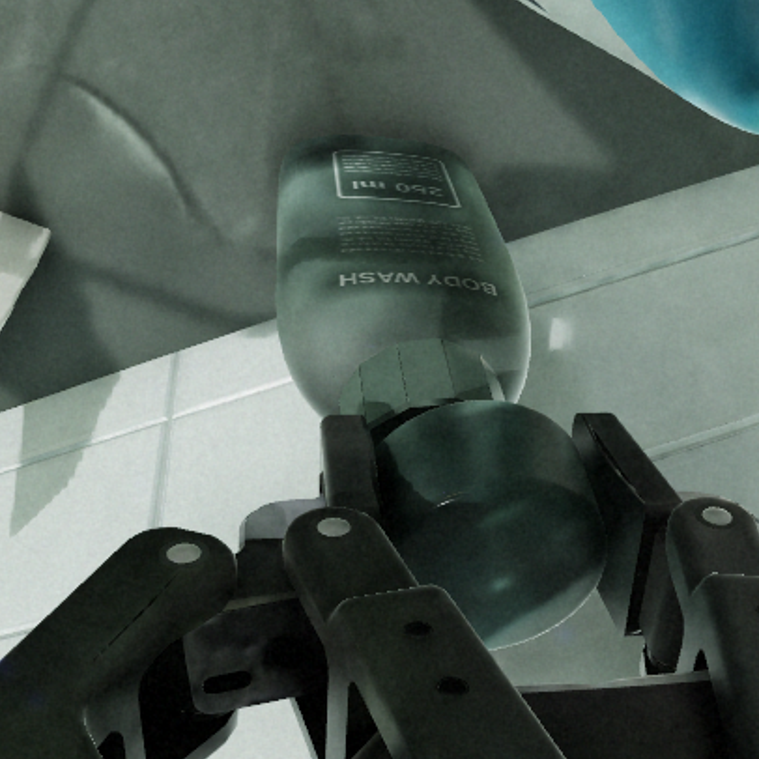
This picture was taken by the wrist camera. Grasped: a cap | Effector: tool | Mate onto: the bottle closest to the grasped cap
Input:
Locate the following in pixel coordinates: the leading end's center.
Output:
[470, 481]

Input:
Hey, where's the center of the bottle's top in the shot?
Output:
[432, 470]

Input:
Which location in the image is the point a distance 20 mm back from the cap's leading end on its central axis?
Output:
[490, 563]

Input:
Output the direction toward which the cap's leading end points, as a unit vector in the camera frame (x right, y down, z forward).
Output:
[0.02, -0.57, 0.82]

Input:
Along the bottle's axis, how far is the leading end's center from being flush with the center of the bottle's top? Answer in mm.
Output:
14.4 mm

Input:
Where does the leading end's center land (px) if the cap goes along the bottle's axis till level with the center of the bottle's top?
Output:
[457, 429]

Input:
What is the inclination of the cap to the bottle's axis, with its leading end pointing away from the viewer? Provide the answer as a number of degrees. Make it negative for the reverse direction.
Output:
+1

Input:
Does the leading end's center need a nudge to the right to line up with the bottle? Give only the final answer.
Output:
no

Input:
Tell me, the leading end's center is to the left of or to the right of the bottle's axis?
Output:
right

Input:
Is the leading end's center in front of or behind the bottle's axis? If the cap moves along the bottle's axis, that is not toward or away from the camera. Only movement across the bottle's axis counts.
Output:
in front

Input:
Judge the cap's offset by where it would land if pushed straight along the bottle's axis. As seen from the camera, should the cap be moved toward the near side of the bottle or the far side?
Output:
far
